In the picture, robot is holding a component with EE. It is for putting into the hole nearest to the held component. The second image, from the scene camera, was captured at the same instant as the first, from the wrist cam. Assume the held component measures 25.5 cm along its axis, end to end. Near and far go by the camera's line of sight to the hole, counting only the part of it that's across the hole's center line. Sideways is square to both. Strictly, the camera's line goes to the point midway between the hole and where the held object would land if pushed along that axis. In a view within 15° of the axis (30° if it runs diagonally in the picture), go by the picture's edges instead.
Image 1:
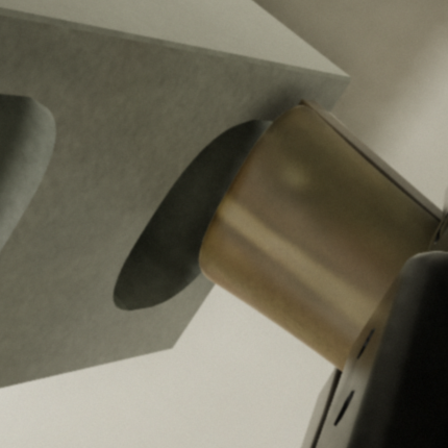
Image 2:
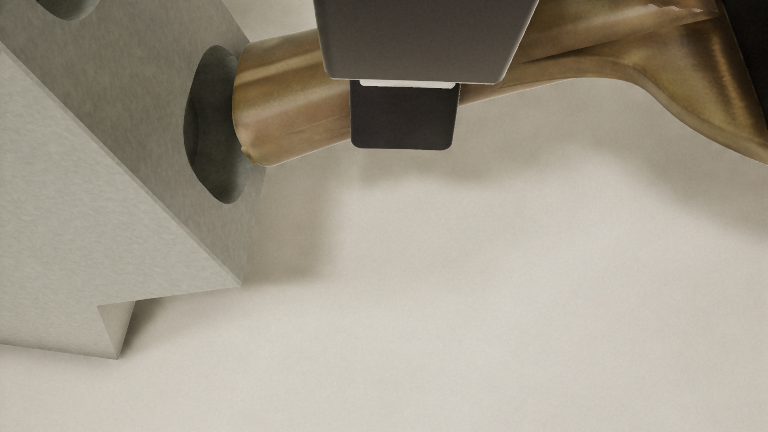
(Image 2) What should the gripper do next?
Tilt the component's tail end 3° toward the bottom of the picture and 3° nearer to the camera, pivoting on its leading end. Move the component 2.5 mm toward the bottom of the picture and 9.6 mm nearer to the camera. Then guide it straight in.
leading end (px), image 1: (257, 185)
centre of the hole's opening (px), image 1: (200, 217)
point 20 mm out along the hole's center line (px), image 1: (288, 301)
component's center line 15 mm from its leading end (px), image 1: (328, 240)
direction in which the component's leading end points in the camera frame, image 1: [-0.70, -0.50, 0.50]
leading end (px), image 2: (253, 105)
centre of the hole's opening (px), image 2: (224, 122)
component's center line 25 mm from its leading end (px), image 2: (350, 78)
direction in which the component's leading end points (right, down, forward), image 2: [-0.93, 0.20, 0.30]
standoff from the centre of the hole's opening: 3.2 mm
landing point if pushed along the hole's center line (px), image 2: (241, 107)
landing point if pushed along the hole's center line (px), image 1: (244, 173)

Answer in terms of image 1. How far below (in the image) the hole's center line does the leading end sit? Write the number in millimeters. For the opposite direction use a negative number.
-9.9
